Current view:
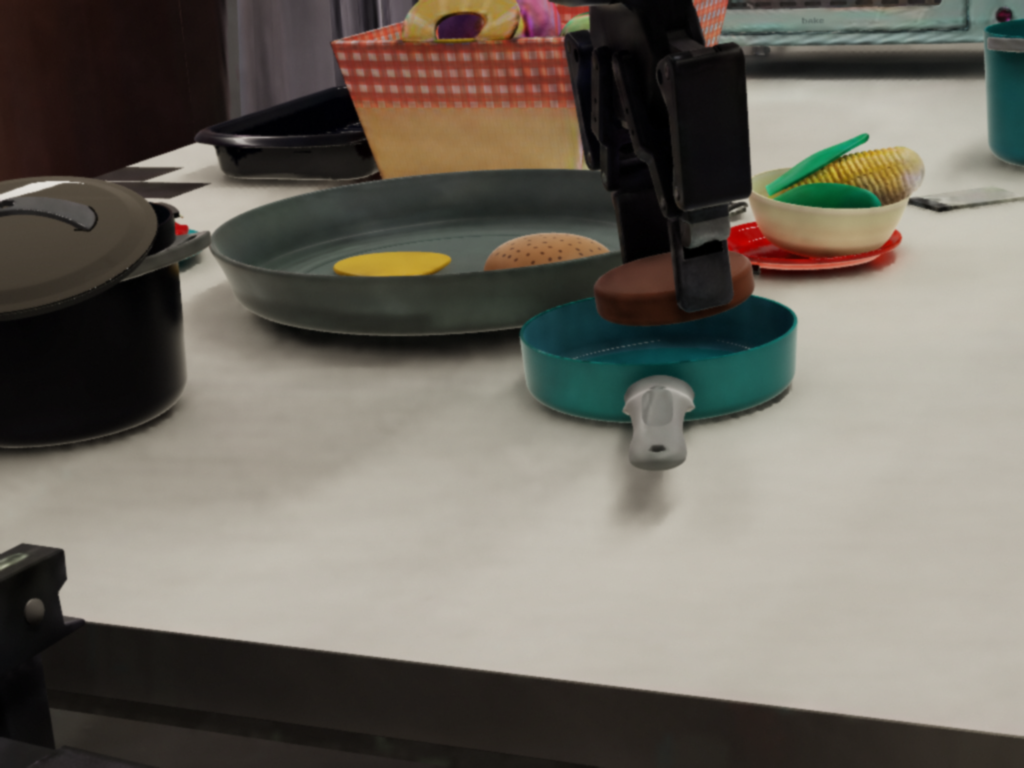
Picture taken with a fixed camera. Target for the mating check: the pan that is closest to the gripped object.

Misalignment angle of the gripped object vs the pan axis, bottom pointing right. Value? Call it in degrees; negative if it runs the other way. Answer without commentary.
+6

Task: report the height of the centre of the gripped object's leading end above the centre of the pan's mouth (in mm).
8.5 mm

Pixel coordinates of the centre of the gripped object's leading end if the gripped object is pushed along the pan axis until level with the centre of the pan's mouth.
[676, 322]

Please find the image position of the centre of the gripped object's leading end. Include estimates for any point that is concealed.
[676, 302]

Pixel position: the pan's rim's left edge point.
[522, 331]

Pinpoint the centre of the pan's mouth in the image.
[657, 324]

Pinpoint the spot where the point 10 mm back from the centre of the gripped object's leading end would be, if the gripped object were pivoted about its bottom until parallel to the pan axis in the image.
[674, 278]

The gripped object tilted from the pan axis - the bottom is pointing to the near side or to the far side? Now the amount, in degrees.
Far side, 1 deg

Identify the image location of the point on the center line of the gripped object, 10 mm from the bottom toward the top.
[672, 279]

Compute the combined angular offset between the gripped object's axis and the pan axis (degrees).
6 deg

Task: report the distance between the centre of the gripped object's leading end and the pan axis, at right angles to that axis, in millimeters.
8.1 mm
